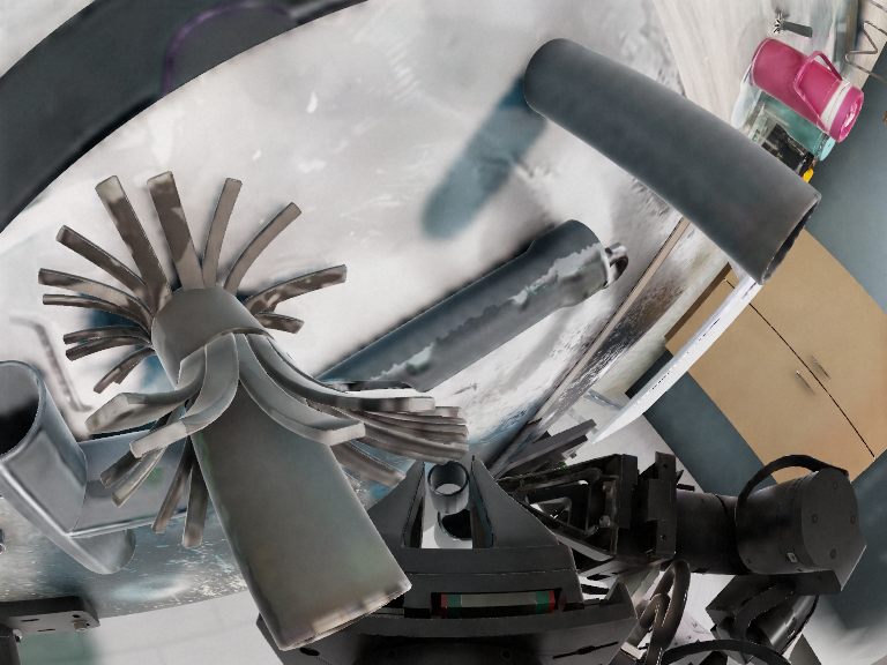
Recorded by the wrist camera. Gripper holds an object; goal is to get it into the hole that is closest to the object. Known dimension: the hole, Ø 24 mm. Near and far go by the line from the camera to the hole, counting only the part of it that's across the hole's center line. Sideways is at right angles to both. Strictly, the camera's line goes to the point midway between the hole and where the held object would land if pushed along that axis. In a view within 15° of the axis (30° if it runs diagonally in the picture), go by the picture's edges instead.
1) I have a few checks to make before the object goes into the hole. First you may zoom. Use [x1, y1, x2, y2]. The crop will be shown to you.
[390, 440, 510, 560]
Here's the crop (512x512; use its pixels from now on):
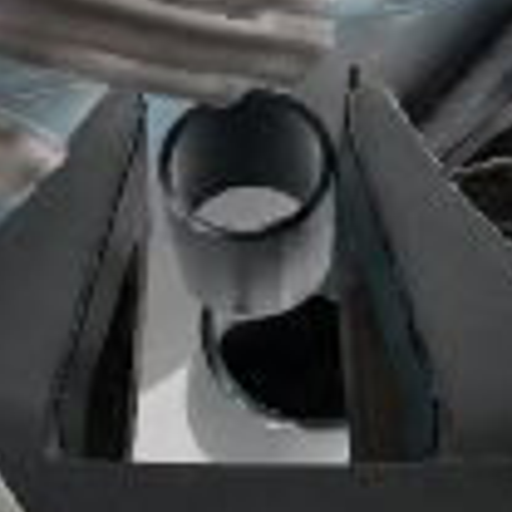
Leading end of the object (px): (251, 248)
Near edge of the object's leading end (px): (223, 317)
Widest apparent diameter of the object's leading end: 160 px
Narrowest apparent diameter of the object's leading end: 142 px
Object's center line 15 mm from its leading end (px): (248, 196)
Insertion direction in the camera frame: [-0.06, 0.61, 0.79]
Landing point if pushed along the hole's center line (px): (250, 252)

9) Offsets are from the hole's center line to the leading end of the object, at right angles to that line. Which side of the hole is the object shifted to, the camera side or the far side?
The far side, 6 mm.

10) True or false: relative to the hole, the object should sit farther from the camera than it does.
False

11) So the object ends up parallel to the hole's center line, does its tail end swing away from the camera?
No

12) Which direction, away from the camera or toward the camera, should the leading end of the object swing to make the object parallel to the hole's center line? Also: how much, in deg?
Away, 6°

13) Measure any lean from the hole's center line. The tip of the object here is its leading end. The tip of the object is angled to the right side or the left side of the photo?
It is angled to the right side.

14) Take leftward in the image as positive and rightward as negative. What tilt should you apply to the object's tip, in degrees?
8°
